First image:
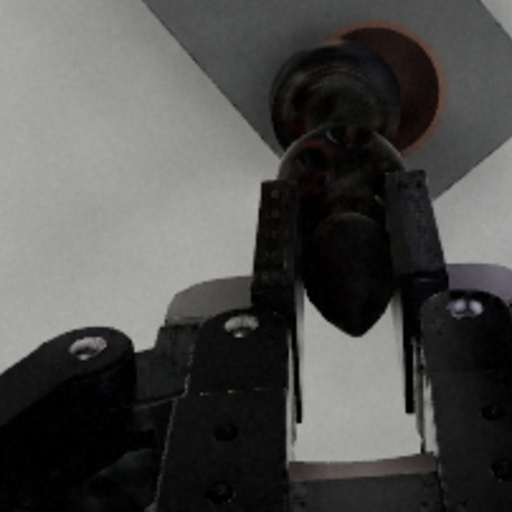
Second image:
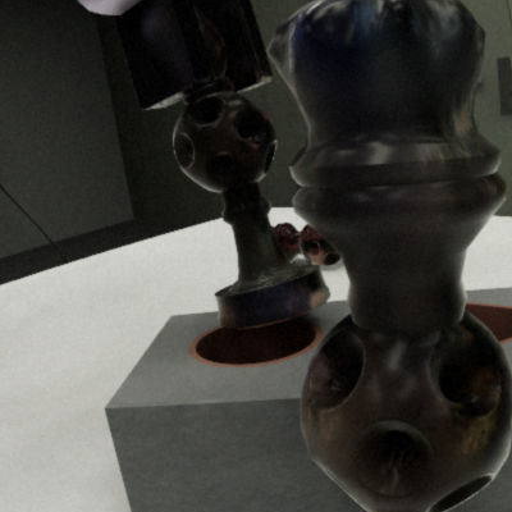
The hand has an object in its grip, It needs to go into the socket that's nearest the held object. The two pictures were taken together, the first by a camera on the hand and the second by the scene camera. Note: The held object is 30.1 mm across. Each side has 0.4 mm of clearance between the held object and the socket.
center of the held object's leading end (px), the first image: (335, 99)
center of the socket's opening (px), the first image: (373, 92)
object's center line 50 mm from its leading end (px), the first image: (339, 206)
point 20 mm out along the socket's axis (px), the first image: (377, 111)
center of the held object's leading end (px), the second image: (275, 312)
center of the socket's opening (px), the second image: (255, 339)
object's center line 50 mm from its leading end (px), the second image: (221, 127)
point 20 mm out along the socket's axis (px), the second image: (244, 263)
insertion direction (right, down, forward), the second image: [0.17, 0.92, 0.34]
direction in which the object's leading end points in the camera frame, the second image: [0.29, 0.94, 0.19]
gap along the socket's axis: 4.4 mm
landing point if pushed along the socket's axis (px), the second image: (277, 327)
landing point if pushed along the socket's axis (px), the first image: (335, 95)

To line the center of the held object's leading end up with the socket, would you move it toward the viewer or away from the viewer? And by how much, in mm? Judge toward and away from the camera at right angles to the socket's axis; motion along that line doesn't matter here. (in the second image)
toward, 6.6 mm

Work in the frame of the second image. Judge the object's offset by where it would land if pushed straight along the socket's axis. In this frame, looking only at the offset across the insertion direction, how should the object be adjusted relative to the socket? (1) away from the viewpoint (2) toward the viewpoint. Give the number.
2

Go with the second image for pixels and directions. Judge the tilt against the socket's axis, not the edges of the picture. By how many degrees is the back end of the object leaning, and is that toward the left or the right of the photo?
8°, toward the left.

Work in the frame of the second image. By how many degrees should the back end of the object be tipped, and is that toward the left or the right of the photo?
8°, toward the right.

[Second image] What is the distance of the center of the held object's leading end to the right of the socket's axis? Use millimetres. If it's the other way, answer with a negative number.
+6.1

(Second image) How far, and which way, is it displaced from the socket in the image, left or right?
6.1 mm right

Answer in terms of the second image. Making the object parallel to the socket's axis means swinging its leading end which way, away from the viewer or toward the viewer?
away

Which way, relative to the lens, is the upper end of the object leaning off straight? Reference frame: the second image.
Away from the lens

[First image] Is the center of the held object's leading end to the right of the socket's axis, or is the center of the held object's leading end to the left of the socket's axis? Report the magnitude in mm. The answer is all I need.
left, 9.0 mm
